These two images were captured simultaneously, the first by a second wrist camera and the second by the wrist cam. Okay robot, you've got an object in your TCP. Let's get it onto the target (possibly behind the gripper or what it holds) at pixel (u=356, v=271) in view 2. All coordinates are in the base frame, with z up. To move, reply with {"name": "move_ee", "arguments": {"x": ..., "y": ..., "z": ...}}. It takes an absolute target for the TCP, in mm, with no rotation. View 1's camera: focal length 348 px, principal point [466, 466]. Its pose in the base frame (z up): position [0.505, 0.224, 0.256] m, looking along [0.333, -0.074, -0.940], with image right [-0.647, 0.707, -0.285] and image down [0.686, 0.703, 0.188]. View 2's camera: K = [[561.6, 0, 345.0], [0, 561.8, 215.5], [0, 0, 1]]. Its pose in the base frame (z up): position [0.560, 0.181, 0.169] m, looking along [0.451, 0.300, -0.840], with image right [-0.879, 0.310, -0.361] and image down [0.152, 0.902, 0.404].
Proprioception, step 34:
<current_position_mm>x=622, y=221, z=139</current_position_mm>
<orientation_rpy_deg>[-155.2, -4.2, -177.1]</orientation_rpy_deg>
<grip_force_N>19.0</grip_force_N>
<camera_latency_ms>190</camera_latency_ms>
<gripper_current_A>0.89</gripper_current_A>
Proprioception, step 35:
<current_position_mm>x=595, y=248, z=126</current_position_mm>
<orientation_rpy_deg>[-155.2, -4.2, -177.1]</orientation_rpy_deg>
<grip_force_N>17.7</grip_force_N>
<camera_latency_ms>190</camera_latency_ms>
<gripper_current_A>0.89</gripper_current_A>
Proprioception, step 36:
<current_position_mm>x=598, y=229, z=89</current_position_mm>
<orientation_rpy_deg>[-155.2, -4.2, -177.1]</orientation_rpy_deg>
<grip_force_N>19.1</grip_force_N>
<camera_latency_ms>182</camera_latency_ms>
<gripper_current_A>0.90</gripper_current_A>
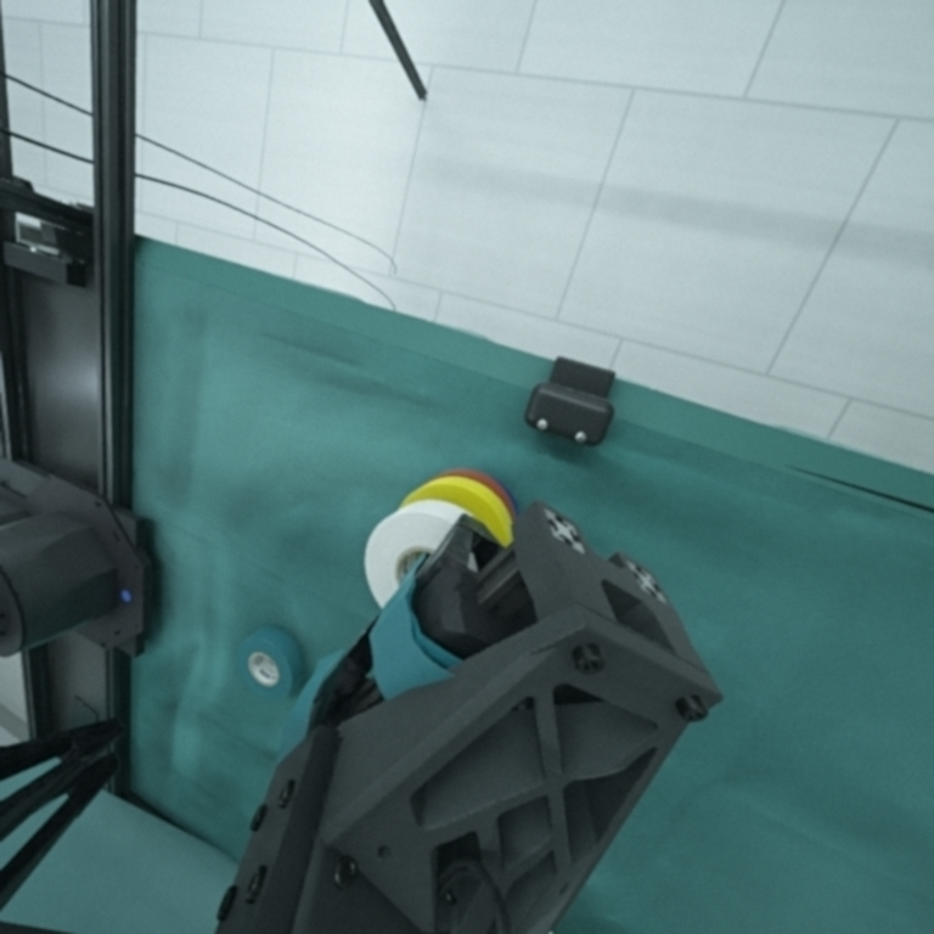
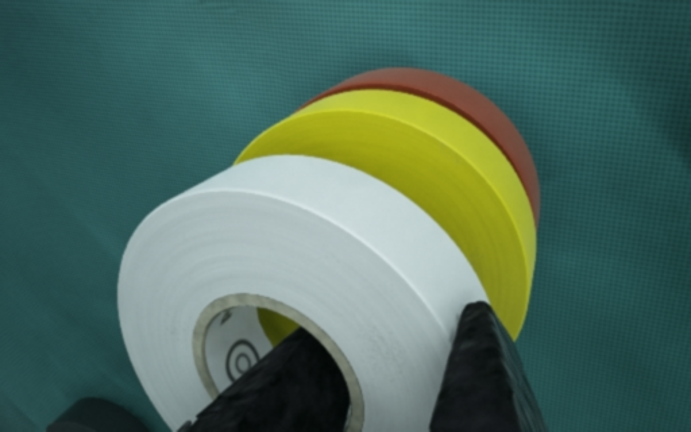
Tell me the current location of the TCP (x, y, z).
x=598, y=229, z=89
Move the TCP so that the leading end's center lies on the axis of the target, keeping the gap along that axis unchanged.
{"name": "move_ee", "arguments": {"x": 594, "y": 225, "z": 89}}
